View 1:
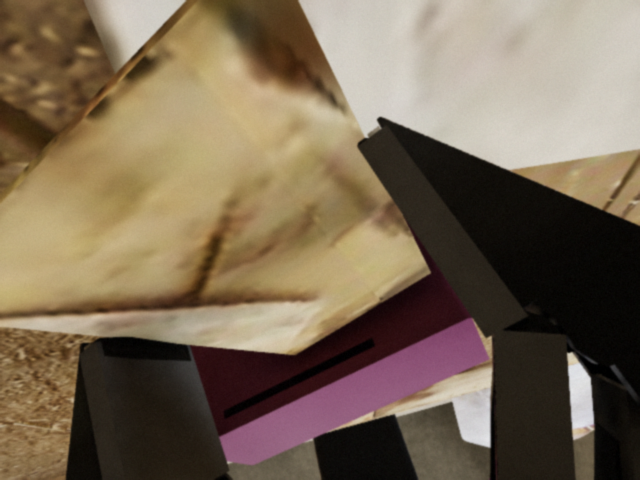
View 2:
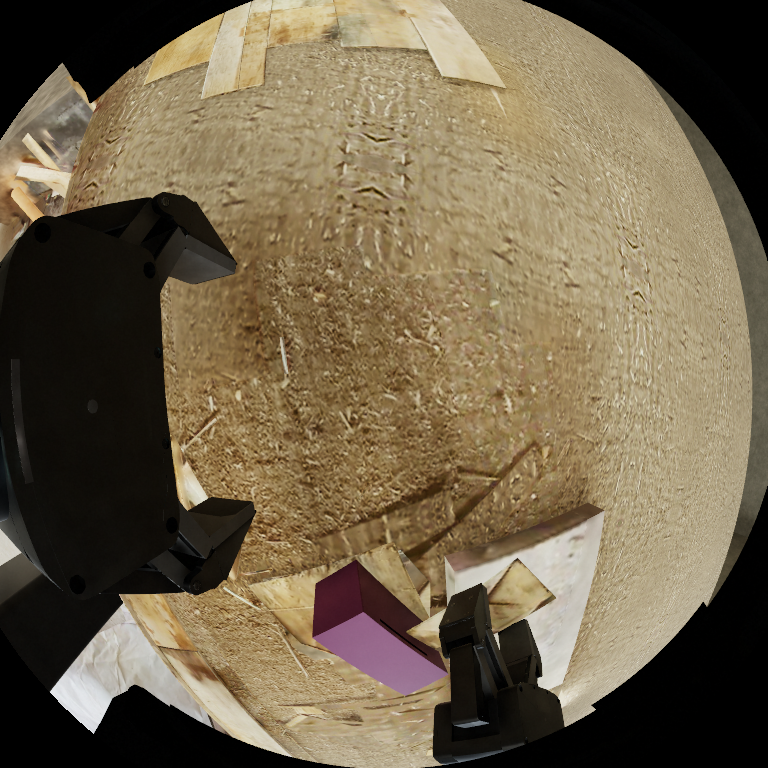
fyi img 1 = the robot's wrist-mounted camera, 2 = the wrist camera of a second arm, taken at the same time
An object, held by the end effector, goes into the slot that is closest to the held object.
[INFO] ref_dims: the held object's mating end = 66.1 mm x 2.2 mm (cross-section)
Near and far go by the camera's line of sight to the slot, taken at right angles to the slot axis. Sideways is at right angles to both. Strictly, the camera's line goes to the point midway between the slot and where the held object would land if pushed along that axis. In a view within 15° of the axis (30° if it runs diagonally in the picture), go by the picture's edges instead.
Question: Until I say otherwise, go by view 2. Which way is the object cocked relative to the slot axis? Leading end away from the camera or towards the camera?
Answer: Away
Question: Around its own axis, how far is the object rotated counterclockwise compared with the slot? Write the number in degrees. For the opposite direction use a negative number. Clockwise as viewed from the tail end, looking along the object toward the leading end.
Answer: +2
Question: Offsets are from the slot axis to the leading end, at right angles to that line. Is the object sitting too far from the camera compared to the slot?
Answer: Yes
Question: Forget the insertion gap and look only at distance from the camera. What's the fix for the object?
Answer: Move it toward the camera.
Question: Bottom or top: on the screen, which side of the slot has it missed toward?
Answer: bottom
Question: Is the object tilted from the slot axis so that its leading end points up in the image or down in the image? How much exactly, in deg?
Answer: Up, 5°
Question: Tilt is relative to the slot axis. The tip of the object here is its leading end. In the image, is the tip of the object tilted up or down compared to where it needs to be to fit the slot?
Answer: up
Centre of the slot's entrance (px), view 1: (295, 380)
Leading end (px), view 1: (358, 313)
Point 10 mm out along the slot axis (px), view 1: (281, 372)
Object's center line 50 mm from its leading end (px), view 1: (284, 276)
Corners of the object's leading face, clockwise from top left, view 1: (294, 350), (427, 268), (430, 273), (296, 355)
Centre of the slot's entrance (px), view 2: (405, 639)
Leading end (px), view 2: (427, 644)
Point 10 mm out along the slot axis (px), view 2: (416, 633)
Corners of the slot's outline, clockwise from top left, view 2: (379, 618), (427, 654), (428, 656), (380, 621)
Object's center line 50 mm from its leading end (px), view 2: (477, 619)
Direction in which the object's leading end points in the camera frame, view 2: [-0.77, 0.63, 0.10]
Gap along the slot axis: 3.7 mm
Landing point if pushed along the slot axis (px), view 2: (423, 646)
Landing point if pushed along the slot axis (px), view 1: (362, 317)
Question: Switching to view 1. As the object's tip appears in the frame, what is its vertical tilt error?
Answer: Tip tilted up
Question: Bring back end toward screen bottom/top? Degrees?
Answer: Toward screen top, 10°
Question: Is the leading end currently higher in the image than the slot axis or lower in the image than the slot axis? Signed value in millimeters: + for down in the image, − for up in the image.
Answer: -33.4
